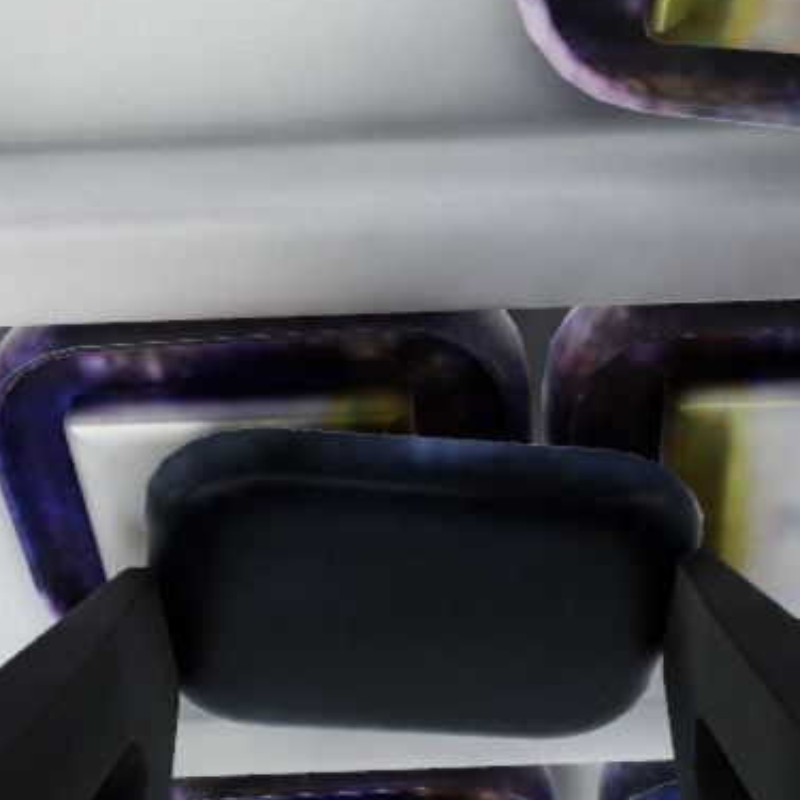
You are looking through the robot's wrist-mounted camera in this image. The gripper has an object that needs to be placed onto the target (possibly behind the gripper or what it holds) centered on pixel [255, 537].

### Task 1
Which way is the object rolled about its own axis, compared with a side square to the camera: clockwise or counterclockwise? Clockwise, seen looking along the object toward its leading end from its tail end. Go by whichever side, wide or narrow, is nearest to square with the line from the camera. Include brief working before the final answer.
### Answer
Across its leading end, its midline runs from [148, 576] to [676, 606]
Square to the camera, that would run from [150, 589] to [679, 593]
So it's rolled about 4° clockwise
Answer: clockwise
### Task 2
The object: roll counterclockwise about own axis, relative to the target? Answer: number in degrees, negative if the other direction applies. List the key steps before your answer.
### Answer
Across its leading end, its midline runs from [148, 576] to [676, 606]
Matched to the target, that would run from [153, 602] to [682, 580]
So it's rolled about 9° clockwise
Answer: -9
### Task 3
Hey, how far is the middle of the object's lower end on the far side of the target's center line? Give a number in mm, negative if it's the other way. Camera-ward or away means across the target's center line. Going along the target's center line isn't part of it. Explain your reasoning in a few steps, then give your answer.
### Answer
Leading end at [416, 591], target at [255, 537]
Gap along the axis ≈ 3.6 mm
Pushed straight on, it lands at [417, 563]
Its miss has a component of 12.9 px away from the camera
Scale that way ≈ 8.33 px/mm
Offset = 12.9 / 8.33 = 1.5 mm
Answer: 1.5
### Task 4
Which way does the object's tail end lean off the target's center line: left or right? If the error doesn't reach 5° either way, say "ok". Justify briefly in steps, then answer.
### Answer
Leading end at [416, 591]
10 mm back along its center line: [415, 688]
If it were straight, that would be at [414, 678]
The difference has a component of 2.6 px right
At about 12.2 px/mm, that's 2.6 / 12.2 = 0.2 mm
Its tail end leans asin(0.2 / 10) = 1° that way, so its leading end points left
Answer: ok
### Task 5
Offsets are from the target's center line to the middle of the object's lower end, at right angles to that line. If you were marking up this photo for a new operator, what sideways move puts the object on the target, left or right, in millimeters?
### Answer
Left, 14.5 mm
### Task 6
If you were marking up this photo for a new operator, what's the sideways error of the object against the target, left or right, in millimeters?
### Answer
Right, 14.5 mm
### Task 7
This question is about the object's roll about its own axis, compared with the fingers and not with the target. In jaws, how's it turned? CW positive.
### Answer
+7°
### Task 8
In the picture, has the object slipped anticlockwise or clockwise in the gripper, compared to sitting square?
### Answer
clockwise
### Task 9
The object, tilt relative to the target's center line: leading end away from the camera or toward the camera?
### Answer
toward
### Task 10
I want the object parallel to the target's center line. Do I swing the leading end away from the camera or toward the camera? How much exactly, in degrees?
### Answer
7° away
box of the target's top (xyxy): [56, 407, 431, 650]
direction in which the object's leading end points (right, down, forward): [-0.01, -0.69, 0.73]
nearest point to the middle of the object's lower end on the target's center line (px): [250, 564]
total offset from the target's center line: 14.6 mm
